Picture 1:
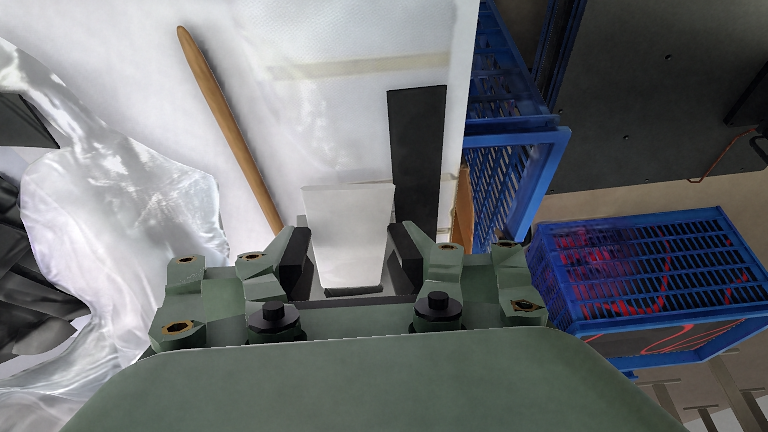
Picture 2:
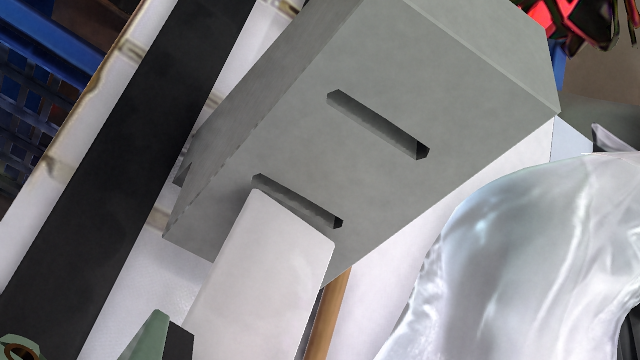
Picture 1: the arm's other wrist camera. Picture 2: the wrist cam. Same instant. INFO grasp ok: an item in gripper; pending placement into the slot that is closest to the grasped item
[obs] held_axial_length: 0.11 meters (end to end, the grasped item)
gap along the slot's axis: 5 mm
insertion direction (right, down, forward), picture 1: [0.05, 0.39, 0.92]

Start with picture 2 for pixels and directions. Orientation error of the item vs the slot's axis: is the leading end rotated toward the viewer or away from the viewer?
toward
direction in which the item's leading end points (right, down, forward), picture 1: [-0.06, 0.48, 0.88]

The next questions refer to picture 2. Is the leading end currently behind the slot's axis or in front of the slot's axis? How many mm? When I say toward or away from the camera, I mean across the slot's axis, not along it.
3 mm behind
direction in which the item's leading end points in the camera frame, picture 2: [0.29, -0.68, 0.67]
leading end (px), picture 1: (350, 284)
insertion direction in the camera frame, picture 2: [0.14, -0.71, 0.69]
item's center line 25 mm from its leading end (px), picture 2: (269, 274)
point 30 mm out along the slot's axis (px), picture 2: (282, 271)
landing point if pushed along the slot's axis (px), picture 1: (351, 286)
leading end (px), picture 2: (294, 218)
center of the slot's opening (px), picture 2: (298, 201)
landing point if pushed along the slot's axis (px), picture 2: (297, 206)

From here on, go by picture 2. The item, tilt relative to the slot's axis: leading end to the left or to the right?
right

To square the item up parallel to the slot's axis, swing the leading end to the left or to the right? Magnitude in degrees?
9° left
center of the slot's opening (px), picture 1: (353, 290)
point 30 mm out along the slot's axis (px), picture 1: (347, 278)

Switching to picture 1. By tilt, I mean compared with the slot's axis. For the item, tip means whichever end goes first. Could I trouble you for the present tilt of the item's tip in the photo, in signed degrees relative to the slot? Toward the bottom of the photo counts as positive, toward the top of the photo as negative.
+6°

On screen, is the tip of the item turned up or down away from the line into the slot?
down

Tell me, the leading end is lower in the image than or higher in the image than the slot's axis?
higher
